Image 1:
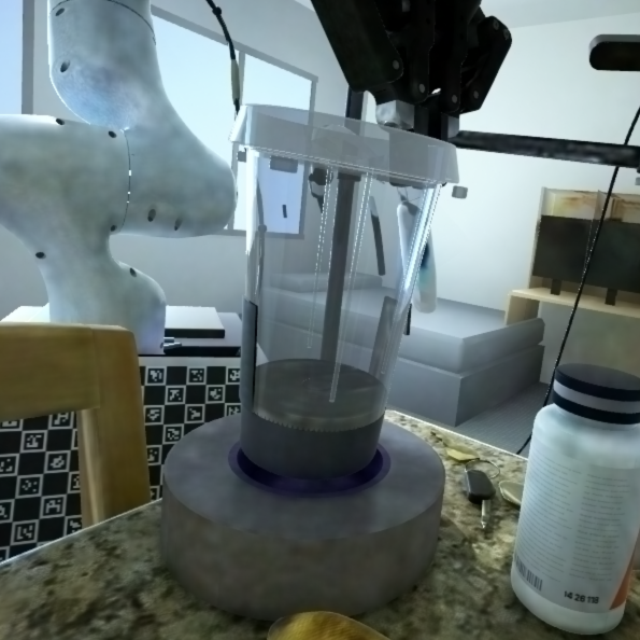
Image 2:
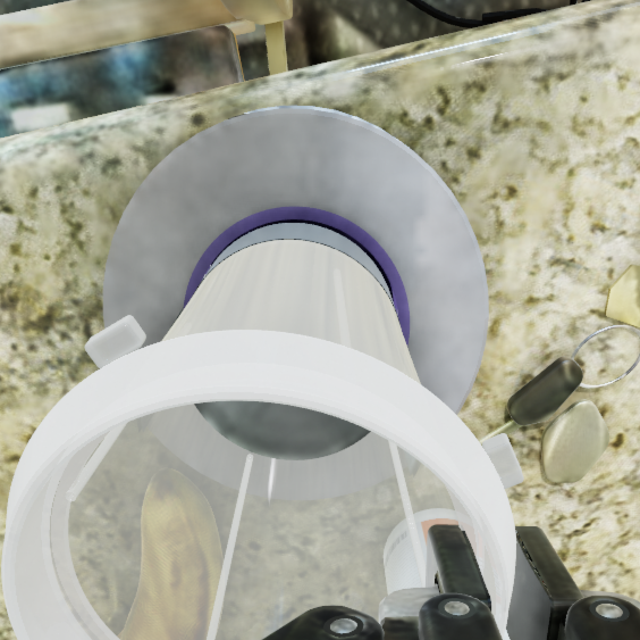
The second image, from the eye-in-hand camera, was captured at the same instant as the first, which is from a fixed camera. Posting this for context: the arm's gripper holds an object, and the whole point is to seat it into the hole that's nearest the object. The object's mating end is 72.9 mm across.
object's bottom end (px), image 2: [295, 325]
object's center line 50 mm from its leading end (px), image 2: [288, 384]
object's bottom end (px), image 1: [309, 441]
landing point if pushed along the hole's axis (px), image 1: [308, 453]
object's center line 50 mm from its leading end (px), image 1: [321, 352]
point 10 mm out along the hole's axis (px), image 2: [296, 337]
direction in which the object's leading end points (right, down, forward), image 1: [-0.16, 0.96, 0.22]
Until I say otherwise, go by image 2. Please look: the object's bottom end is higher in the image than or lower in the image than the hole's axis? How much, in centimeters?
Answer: higher, 0.3 cm
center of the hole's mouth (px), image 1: [311, 455]
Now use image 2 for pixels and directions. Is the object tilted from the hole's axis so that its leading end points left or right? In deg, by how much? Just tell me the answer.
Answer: right, 1 degree
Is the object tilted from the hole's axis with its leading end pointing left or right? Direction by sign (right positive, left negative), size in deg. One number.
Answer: 1
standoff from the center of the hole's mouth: 0.6 cm
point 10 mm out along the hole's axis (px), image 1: [313, 437]
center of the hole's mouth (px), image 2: [296, 329]
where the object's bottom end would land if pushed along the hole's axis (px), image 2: [296, 321]
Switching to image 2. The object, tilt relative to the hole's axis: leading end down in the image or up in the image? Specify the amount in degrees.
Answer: up, 6 degrees
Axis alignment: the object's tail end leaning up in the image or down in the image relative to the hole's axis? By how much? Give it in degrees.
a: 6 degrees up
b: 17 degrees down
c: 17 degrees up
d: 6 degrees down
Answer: d
